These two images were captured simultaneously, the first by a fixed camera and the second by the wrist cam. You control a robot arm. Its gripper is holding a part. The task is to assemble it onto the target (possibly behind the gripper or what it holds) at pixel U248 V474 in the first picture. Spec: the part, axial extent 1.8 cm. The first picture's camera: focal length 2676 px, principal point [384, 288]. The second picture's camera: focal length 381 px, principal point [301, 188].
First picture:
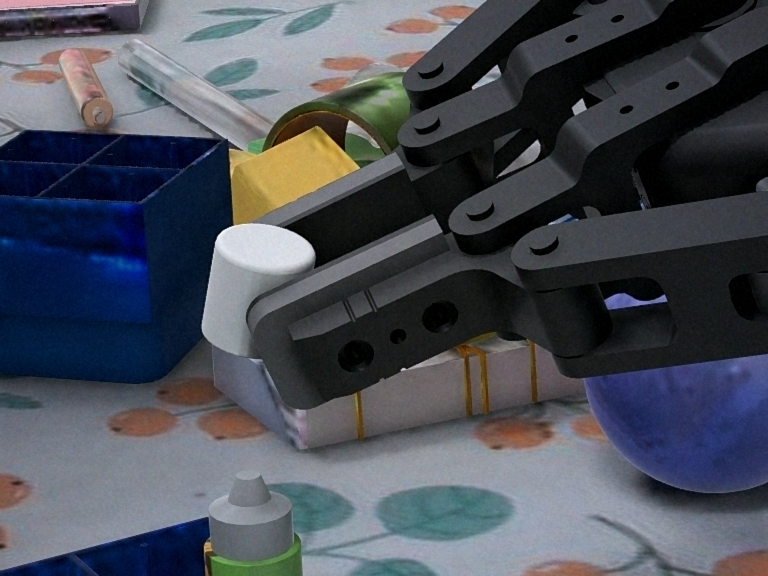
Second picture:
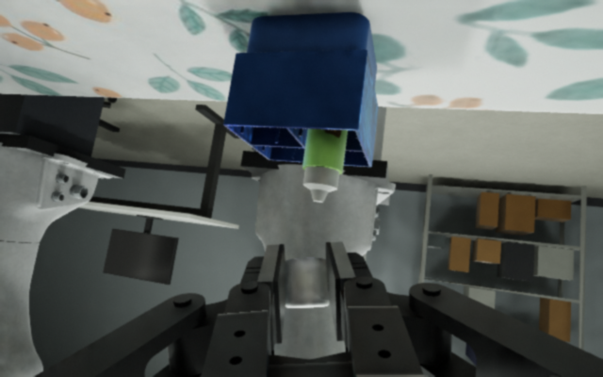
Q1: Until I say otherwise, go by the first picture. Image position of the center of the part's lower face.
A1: [250, 335]
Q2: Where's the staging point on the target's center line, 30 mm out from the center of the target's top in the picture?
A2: [238, 319]
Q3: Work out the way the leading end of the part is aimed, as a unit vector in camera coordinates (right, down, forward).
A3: [-0.17, 0.88, 0.45]
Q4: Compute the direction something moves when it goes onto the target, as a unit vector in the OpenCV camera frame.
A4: [0.04, 0.94, 0.34]
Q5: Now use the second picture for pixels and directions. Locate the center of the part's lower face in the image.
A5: [305, 261]
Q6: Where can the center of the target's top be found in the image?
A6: [318, 201]
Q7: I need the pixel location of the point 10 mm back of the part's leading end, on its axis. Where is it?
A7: [306, 285]
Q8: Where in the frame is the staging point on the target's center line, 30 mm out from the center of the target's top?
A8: [309, 271]
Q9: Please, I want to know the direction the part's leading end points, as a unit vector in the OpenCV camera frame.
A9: [-0.04, -0.94, 0.33]
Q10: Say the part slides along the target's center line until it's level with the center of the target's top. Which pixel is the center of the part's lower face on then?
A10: [313, 200]
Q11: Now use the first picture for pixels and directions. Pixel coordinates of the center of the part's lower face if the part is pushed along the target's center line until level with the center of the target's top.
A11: [258, 468]
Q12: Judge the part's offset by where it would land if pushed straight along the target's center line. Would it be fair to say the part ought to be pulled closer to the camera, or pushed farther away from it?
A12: pulled
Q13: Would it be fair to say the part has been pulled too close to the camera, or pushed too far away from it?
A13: pushed
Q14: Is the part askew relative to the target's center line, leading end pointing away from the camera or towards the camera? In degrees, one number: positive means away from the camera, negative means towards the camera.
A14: 8.1
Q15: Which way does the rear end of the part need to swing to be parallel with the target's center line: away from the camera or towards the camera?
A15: Away
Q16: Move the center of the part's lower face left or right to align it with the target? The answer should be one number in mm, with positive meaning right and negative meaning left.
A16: -2.0
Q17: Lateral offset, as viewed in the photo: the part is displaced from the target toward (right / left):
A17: Right
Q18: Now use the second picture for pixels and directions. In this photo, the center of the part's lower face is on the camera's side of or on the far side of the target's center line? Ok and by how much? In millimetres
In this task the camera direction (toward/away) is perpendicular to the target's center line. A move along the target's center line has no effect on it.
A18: 2.4 mm to the camera's side
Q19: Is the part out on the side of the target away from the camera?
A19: No
